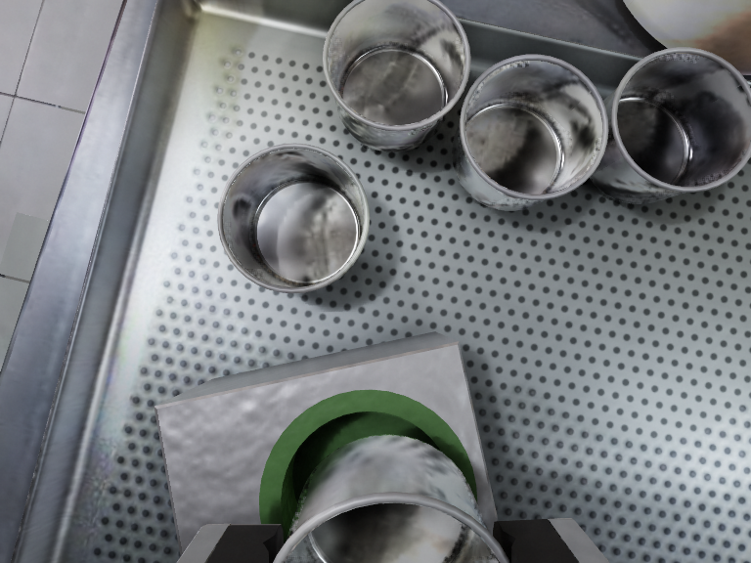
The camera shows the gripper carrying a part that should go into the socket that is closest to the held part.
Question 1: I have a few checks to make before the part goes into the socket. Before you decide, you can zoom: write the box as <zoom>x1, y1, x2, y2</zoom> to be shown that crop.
<zoom>160, 143, 580, 563</zoom>
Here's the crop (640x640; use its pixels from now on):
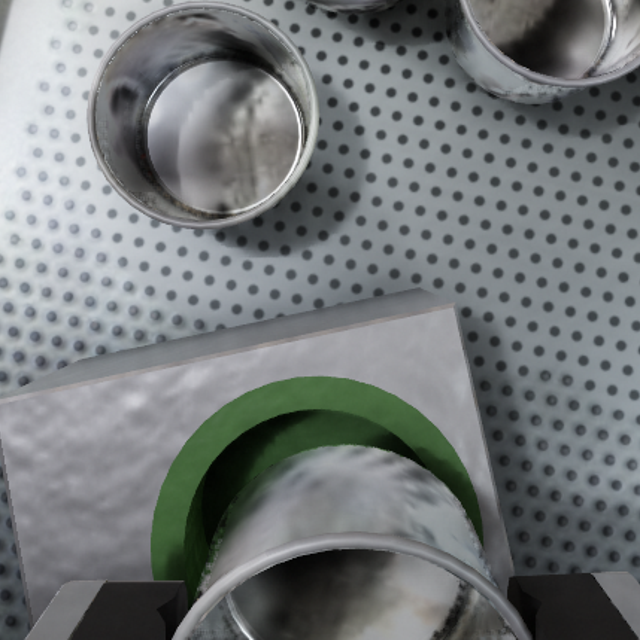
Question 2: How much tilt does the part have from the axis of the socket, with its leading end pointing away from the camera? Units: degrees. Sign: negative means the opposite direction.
-11.7
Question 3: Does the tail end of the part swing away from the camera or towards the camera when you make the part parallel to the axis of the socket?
towards
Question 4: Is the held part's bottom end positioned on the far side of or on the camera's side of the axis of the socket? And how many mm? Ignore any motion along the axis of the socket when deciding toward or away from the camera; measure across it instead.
far side, 0.2 mm
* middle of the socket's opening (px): (317, 544)
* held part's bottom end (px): (344, 563)
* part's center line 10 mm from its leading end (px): (347, 616)
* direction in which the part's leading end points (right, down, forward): [-0.01, -0.15, 0.99]
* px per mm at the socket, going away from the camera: 6.6
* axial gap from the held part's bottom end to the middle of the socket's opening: 5.8 mm
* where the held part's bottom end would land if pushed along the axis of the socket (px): (343, 544)
